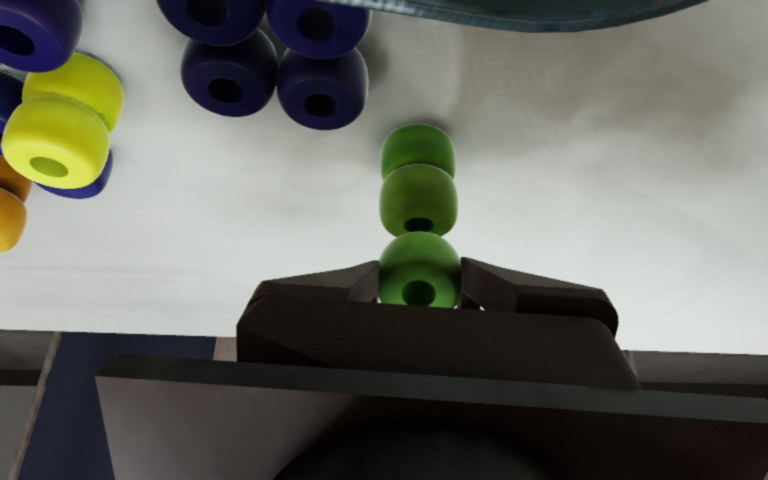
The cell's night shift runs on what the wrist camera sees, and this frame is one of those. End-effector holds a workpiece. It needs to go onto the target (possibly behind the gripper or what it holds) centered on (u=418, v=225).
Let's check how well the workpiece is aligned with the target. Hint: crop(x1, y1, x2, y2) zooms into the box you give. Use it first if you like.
crop(340, 170, 520, 350)
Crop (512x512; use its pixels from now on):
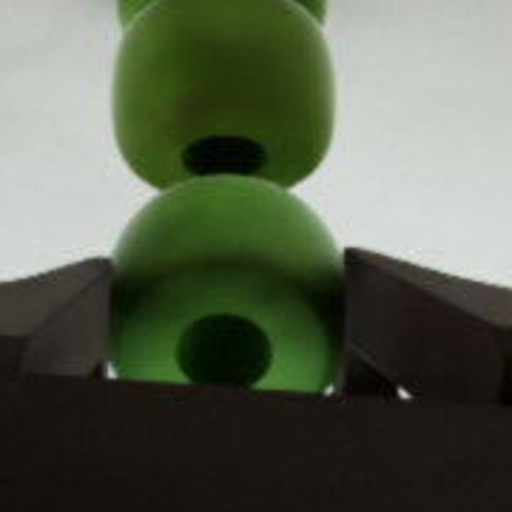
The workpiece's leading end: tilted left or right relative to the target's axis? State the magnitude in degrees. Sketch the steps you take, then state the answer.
Leading end at [226, 261]
10 mm back along its center line: [225, 309]
If it were straight, that would be at [228, 337]
The difference has a component of 2.2 px left
At about 8.65 px/mm, that's 2.2 / 8.65 = 0.3 mm
Its rear end leans asin(0.3 / 10) = 2° that way, so its leading end points right
Answer: right, 2°
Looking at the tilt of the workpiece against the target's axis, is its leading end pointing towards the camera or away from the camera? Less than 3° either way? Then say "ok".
away
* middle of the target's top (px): [223, 158]
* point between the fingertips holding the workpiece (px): [223, 303]
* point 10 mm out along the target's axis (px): [224, 229]
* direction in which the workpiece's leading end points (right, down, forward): [0.07, -0.52, 0.85]
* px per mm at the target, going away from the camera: 4.1
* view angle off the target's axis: 59°
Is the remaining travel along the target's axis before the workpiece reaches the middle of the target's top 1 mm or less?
no
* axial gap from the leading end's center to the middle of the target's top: 14.4 mm
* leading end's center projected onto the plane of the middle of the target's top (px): [225, 157]
